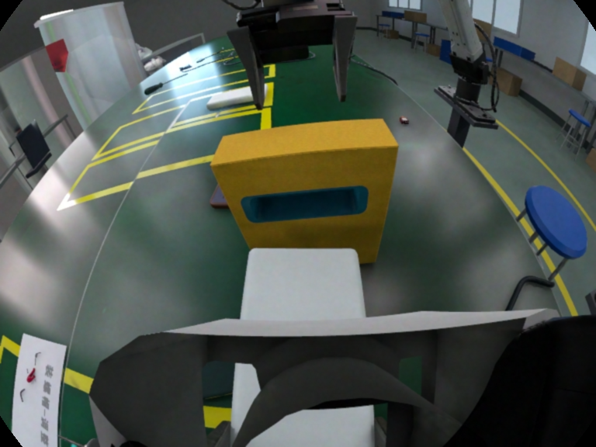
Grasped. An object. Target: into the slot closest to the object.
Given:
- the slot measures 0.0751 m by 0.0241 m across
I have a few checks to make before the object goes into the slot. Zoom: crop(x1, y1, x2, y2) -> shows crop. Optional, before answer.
crop(130, 107, 470, 447)
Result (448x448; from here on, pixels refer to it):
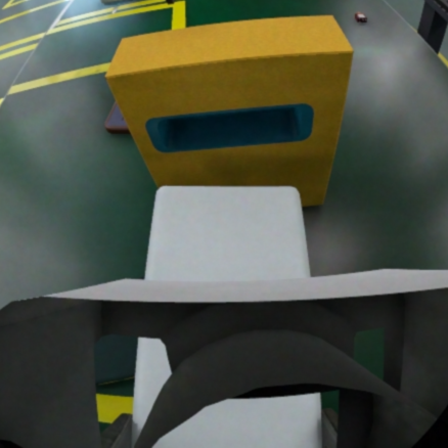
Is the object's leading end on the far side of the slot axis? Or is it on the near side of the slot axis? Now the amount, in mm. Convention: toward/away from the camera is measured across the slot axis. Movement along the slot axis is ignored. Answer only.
Far side, 15.2 mm
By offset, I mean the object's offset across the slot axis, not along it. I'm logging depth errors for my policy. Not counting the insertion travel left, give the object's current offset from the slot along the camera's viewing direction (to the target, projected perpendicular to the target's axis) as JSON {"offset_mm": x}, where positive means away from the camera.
{"offset_mm": 15.2}
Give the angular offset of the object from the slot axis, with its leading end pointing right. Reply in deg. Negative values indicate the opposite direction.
1
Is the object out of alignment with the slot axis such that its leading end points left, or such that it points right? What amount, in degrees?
Right, 1°
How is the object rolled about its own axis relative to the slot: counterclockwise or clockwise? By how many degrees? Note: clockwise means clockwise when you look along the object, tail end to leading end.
Clockwise, 7°
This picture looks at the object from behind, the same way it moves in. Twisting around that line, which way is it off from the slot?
Clockwise.
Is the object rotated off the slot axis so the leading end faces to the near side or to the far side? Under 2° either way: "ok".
ok
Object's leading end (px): (227, 193)
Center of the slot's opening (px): (229, 129)
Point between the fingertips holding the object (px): (226, 426)
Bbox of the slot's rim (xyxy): [154, 106, 302, 150]
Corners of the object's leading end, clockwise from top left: (159, 183), (296, 184), (291, 201), (163, 200)
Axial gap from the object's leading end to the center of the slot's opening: 29.5 mm
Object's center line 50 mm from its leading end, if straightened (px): (229, 290)
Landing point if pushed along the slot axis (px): (227, 148)
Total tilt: 1°
